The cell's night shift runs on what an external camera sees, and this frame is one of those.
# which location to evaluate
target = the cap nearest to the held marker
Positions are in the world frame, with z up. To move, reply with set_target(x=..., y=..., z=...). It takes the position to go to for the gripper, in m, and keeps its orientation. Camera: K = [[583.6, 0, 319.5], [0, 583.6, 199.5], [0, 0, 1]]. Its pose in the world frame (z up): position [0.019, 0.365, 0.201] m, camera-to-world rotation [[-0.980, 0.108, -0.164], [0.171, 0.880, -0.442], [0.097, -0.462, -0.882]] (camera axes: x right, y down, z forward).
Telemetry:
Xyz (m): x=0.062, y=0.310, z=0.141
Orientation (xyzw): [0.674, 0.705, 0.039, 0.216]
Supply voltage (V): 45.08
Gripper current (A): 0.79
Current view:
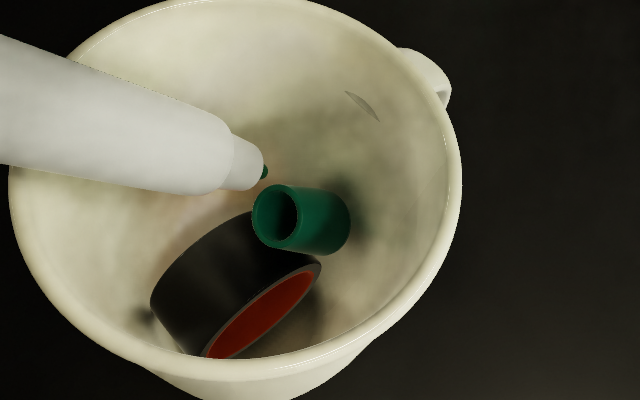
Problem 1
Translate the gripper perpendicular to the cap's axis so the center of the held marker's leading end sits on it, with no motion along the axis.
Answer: set_target(x=0.066, y=0.317, z=0.136)
